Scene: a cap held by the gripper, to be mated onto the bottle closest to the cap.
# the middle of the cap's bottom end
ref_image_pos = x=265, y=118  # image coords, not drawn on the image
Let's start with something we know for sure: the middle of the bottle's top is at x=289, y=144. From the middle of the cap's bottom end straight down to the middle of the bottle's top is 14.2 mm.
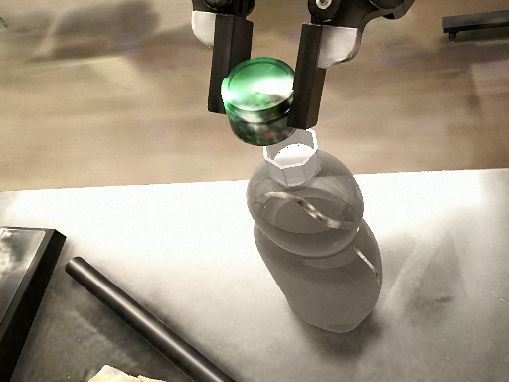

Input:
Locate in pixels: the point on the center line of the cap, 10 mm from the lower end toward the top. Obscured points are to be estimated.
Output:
x=262, y=101
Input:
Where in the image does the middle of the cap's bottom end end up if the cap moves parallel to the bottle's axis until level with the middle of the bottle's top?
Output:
x=271, y=138
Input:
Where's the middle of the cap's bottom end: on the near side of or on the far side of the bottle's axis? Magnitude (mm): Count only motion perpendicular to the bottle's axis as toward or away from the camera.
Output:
6 mm to the far side
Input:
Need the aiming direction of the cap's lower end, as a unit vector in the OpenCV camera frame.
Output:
[0.14, 0.54, 0.83]
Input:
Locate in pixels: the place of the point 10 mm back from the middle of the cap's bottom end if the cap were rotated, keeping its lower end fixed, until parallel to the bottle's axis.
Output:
x=260, y=101
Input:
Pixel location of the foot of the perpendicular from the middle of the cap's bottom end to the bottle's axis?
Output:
x=284, y=124
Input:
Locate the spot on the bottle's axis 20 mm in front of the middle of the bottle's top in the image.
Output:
x=282, y=115
